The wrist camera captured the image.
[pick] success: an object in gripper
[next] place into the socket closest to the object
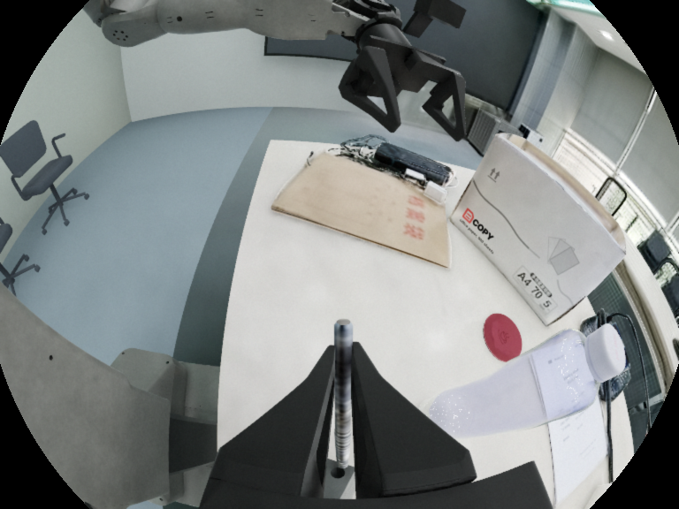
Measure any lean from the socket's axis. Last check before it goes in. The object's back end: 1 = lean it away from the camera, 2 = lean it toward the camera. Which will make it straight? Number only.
1

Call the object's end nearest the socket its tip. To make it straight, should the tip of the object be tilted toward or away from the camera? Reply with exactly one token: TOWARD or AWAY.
TOWARD

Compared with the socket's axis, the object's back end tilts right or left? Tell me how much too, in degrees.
2° right

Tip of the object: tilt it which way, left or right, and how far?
2° to the right

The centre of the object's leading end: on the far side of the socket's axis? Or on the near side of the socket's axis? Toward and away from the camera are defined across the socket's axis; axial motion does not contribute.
Far side

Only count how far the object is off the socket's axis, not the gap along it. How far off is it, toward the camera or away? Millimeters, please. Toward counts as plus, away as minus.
-4.0 mm

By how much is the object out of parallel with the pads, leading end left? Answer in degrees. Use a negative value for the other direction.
-1

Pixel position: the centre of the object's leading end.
(342, 464)

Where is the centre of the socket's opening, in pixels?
(337, 472)

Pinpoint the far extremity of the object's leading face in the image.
(342, 460)

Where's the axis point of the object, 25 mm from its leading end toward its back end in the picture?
(342, 448)

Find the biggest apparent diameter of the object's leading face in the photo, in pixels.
12

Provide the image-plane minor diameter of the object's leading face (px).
9

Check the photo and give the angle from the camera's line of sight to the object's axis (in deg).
28

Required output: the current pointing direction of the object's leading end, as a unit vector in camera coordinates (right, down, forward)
[0.00, 0.97, 0.23]

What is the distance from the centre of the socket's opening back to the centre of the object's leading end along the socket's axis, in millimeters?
6.3

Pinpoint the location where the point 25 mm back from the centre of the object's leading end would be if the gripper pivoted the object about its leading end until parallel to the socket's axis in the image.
(341, 447)

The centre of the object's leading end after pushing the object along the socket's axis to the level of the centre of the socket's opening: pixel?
(342, 468)

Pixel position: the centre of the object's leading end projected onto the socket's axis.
(337, 469)
